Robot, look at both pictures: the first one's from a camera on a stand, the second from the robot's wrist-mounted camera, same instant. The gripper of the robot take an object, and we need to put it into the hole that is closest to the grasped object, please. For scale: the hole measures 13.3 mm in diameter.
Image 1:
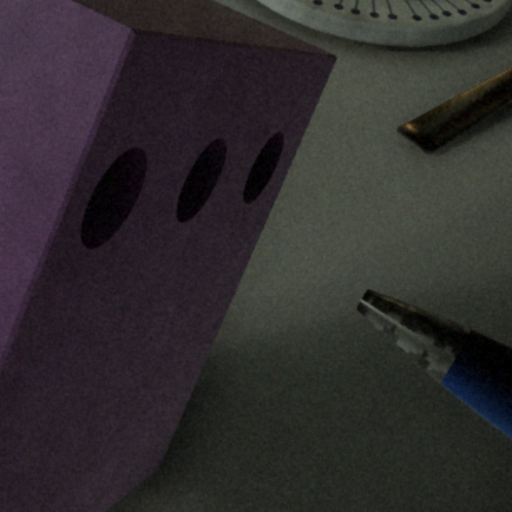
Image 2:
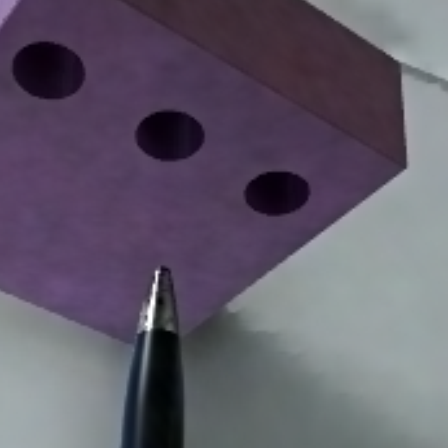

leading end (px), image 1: (362, 299)
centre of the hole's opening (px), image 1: (202, 180)
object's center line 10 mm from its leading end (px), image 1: (426, 338)
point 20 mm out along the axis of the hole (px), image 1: (326, 244)
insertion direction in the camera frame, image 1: [-0.85, -0.42, 0.32]
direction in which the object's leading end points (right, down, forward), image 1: [-0.83, -0.49, 0.26]
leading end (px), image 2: (161, 271)
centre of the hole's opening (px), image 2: (169, 136)
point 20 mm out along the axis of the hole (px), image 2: (165, 219)
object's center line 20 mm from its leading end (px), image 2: (156, 367)
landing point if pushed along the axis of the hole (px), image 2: (167, 159)
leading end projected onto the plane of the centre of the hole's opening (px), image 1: (196, 211)

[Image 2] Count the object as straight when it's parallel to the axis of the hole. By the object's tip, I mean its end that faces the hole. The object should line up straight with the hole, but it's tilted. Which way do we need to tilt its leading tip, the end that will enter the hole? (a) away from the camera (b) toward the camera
a

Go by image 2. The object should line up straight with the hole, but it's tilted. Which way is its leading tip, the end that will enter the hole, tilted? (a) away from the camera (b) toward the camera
b

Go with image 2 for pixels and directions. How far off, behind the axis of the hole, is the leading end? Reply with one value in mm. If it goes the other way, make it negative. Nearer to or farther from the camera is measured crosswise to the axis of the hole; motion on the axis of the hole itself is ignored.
+6.2

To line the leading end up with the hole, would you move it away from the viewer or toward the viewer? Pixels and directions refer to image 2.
toward

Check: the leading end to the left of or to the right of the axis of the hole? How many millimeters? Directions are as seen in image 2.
0.3 mm left
